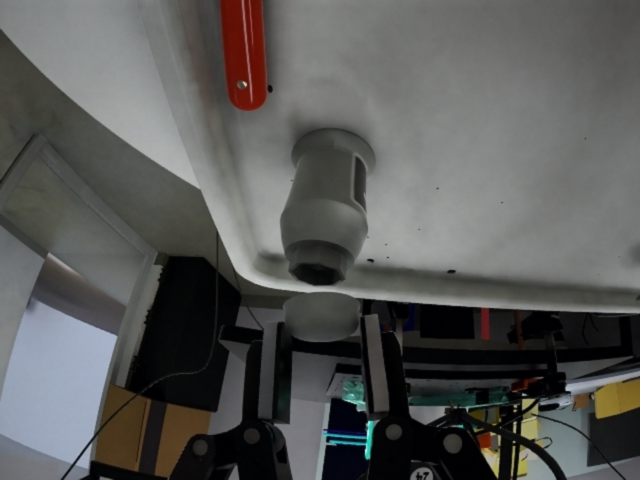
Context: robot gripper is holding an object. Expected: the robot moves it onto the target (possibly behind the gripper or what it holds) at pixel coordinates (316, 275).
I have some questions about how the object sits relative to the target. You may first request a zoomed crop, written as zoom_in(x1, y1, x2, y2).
zoom_in(260, 200, 410, 350)
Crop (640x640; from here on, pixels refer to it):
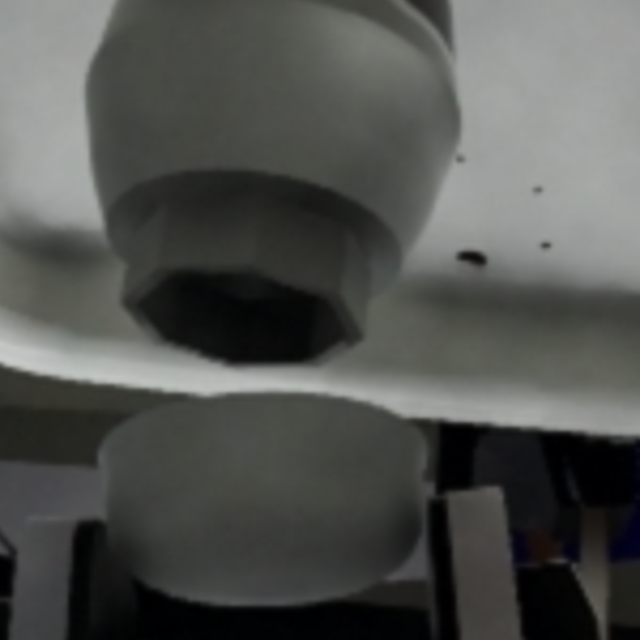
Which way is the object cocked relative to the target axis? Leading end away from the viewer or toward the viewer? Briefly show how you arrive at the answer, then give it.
If it were straight, the object would be seen about 71° from end-on
It's seen about 68° from end-on
Its tail end leans 71 - 68 = 3° toward the viewer, so its leading end points away from the viewer
Answer: away
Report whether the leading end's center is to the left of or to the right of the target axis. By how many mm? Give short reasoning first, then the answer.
Leading end at [263, 460], target at [242, 320]
Gap along the axis ≈ 14.8 mm
Pushed straight on, it lands at [282, 314]
Its miss has a component of 38.7 px to the right
Scale that way ≈ 10.45 px/mm
Offset = 38.7 / 10.45 = 3.7 mm
Answer: 3.7 mm right
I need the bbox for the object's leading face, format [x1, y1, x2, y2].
[98, 391, 428, 516]
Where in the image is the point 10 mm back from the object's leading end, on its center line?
[265, 565]
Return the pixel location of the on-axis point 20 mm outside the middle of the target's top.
[214, 517]
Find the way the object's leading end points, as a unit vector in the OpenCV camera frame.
[-0.02, -0.82, 0.57]
